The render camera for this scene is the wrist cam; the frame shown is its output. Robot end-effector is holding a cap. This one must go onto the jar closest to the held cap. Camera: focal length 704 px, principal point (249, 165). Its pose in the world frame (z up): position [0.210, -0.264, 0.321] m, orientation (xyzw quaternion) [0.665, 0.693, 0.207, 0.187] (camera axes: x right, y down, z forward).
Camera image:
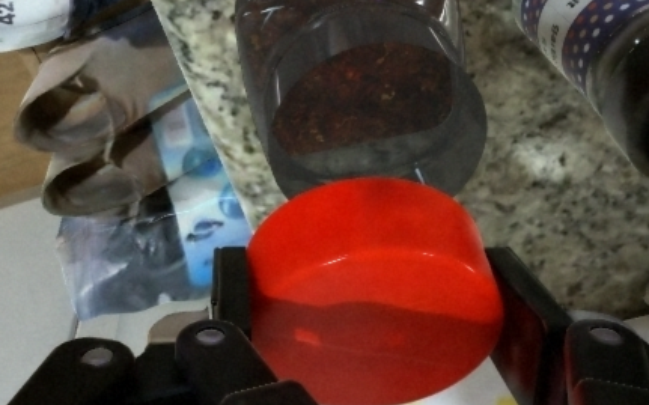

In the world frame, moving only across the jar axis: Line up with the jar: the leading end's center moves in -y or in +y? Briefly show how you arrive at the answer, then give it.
Move right ≈ 11.0 mm, along [-0.34, 0.94, 0.00]
Move away from the camera ≈ -23.7 mm, along [0.94, 0.34, 0.00]
y: 11.0 × 0.94 + -23.7 × 0.34 = 2.3 mm
Final answer: +y

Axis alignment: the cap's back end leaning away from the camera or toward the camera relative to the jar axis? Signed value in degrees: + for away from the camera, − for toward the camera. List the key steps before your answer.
Leading end at (360, 264)
20 mm back along its center line: (373, 334)
If it were straight, that would be at (374, 326)
The difference has a component of 8.6 px away from the camera
At about 3.35 px/mm, that's 8.6 / 3.35 = 2.6 mm
Its back end leans asin(2.6 / 20) = 7° that way, so its leading end points toward the camera
Final answer: 7

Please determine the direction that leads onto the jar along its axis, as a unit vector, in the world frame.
[0.00, 0.00, -1.00]

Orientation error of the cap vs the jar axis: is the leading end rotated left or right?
Right

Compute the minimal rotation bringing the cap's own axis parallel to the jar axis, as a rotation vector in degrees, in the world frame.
[1, -8, 0]

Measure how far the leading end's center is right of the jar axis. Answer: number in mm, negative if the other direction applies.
-11.0

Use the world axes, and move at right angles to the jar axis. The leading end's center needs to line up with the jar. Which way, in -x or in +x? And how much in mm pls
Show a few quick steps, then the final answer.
Move right ≈ 11.0 mm, along [-0.34, 0.94, 0.00]
Move away from the camera ≈ -23.7 mm, along [0.94, 0.34, 0.00]
x: 11.0 × -0.34 + -23.7 × 0.94 = -26.0 mm
Final answer: -x, 26.0 mm

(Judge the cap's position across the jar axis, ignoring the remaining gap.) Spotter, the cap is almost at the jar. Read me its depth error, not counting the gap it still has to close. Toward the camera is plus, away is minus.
-23.7 mm

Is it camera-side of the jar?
No.

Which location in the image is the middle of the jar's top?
(377, 145)

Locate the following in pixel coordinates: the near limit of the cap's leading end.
(333, 179)

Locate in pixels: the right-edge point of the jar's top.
(488, 115)

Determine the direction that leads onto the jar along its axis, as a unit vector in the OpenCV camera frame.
[-0.02, -0.54, 0.84]

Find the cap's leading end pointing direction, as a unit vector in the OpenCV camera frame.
[-0.02, -0.64, 0.77]

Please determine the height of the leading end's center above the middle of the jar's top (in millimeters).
11.4 mm

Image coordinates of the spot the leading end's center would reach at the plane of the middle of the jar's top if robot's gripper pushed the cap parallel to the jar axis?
(353, 234)
